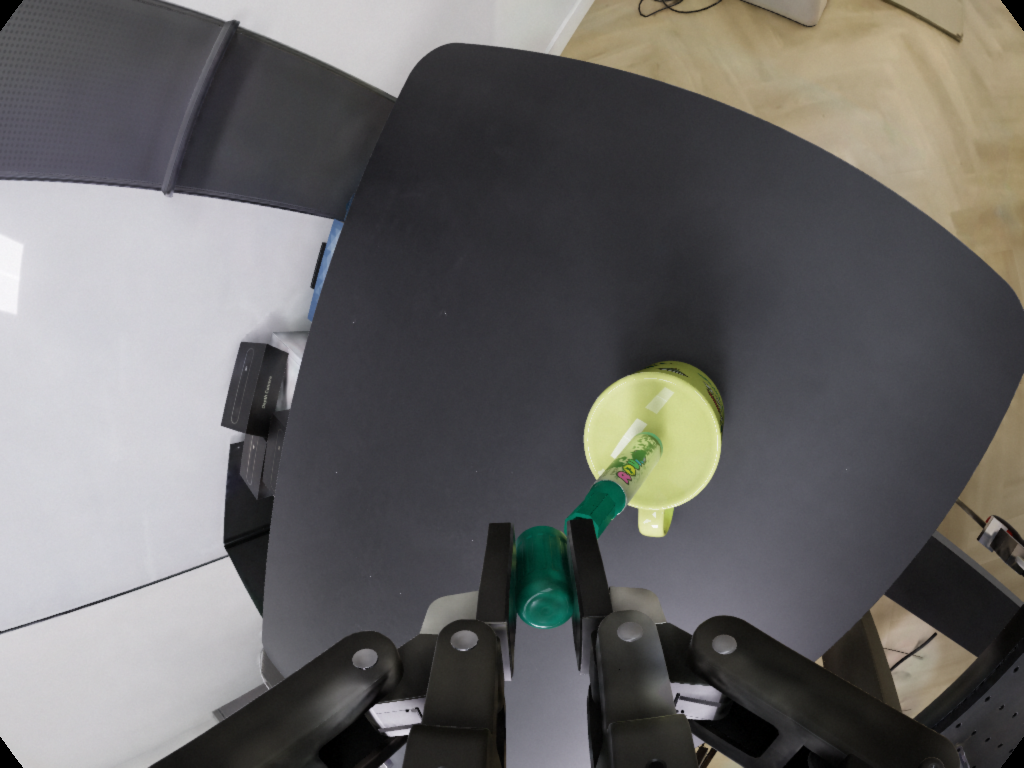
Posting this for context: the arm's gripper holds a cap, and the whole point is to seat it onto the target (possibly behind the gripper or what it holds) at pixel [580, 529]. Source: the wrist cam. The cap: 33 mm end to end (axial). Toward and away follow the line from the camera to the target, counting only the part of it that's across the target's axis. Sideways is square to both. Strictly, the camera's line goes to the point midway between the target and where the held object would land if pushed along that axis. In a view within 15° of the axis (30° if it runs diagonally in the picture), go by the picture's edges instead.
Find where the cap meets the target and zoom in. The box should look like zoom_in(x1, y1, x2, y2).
zoom_in(440, 440, 690, 690)
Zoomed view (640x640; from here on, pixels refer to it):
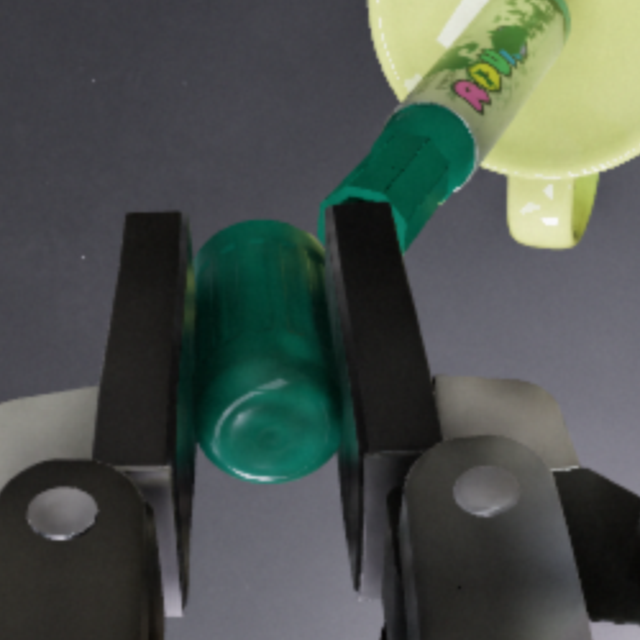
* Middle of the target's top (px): (360, 229)
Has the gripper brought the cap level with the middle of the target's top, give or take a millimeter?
No
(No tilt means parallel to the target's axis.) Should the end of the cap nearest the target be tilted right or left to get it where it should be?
right
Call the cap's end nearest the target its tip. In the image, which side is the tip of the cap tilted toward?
Left
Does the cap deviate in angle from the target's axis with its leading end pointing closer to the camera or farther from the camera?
Farther
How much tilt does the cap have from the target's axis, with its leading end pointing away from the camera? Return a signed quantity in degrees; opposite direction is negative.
18
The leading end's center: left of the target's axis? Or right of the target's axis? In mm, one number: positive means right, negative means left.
-5
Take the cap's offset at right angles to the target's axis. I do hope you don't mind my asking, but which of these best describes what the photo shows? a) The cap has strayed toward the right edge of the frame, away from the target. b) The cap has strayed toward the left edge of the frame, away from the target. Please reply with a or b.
b
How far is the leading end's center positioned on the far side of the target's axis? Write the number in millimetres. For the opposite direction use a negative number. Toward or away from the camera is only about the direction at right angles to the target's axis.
3
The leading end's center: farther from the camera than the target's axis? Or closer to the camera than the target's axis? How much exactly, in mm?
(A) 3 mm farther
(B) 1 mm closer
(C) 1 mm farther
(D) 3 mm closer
A
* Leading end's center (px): (261, 281)
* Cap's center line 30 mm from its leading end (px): (272, 418)
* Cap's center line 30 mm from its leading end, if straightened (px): (132, 407)
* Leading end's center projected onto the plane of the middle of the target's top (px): (318, 222)
